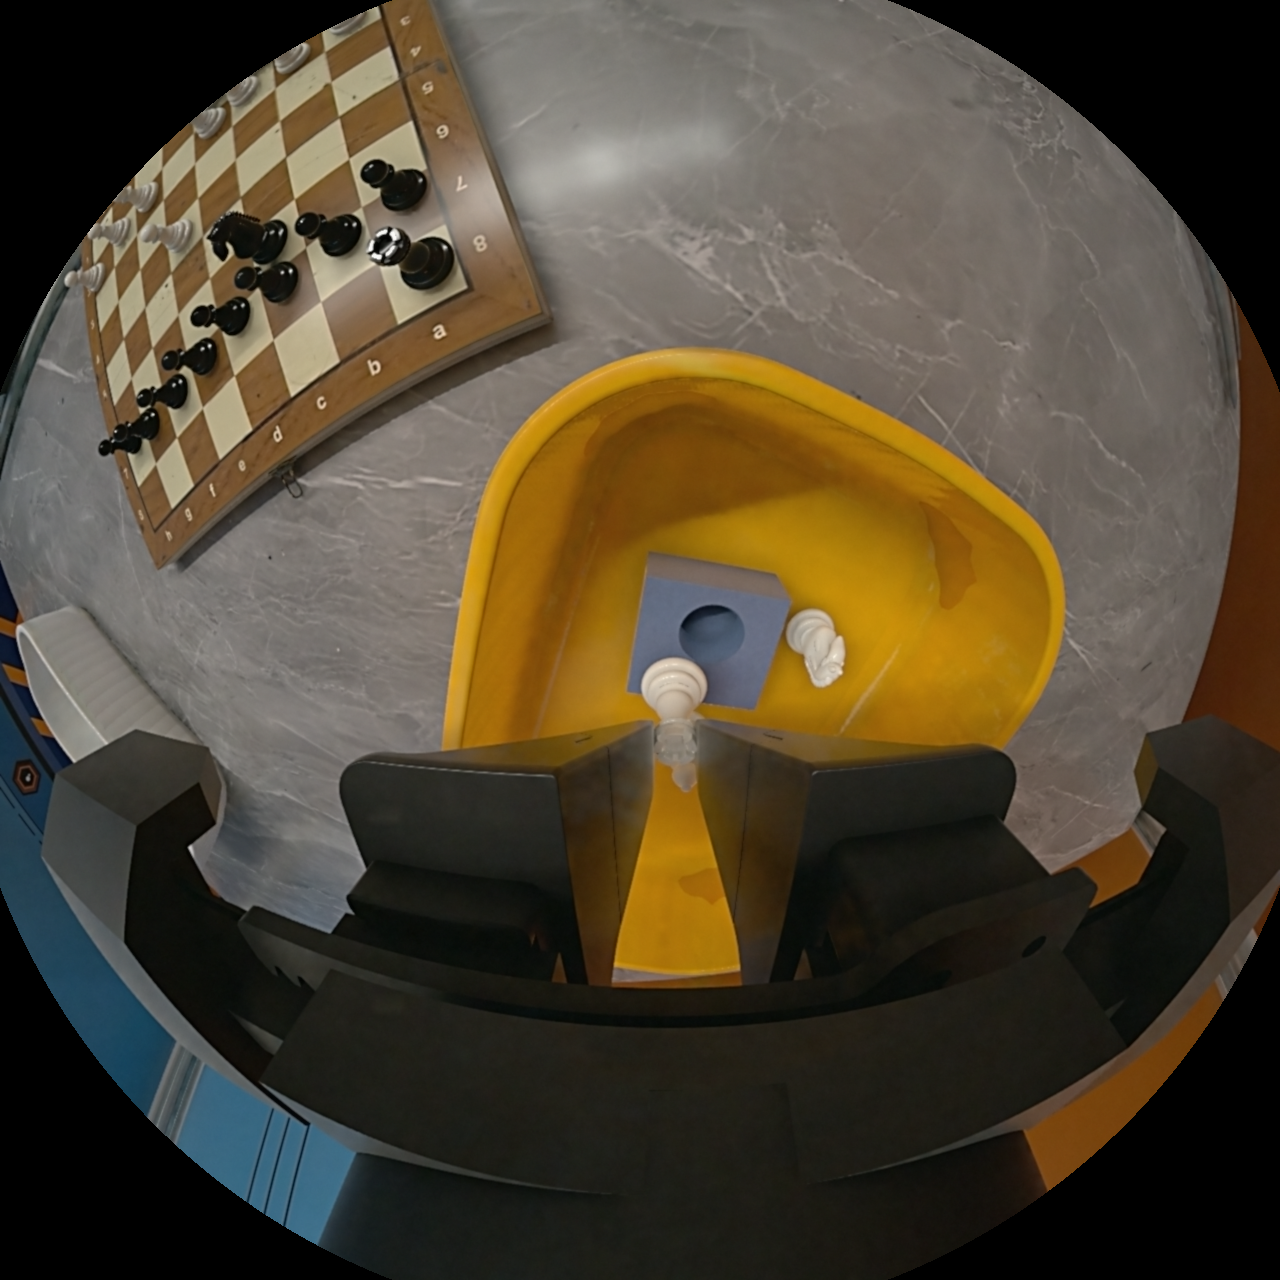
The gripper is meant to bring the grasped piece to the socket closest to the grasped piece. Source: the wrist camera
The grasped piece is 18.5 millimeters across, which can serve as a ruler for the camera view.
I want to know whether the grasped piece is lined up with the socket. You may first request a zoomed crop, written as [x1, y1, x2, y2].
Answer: [560, 580, 790, 810]
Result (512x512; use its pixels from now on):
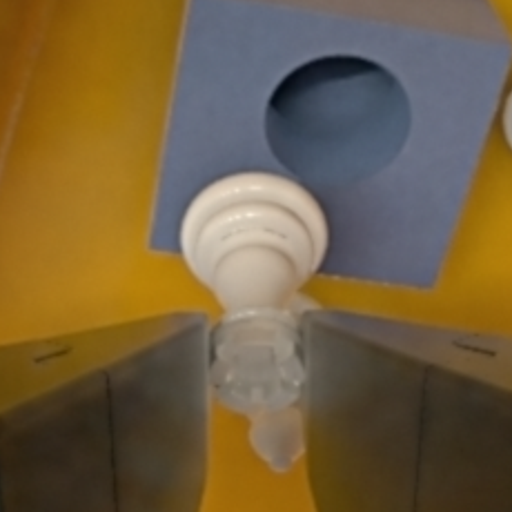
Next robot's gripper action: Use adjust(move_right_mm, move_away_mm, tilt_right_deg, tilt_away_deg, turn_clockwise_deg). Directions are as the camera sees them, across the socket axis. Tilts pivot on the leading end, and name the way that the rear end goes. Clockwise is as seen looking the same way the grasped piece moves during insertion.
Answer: adjust(12.8, -4.1, 0, 0, 0)
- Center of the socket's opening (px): (338, 122)
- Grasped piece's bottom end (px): (254, 230)
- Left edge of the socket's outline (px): (264, 130)
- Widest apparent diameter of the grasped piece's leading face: 143 px
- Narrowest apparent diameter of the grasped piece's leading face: 117 px
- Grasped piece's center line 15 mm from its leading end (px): (255, 303)
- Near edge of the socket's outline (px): (332, 54)
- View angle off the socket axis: 29 degrees
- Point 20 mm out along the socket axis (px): (352, 198)
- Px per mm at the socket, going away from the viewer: 6.2
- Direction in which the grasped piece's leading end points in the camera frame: [0.05, -0.49, 0.87]
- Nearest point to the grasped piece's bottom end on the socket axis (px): (351, 193)
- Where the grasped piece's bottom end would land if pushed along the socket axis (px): (251, 156)
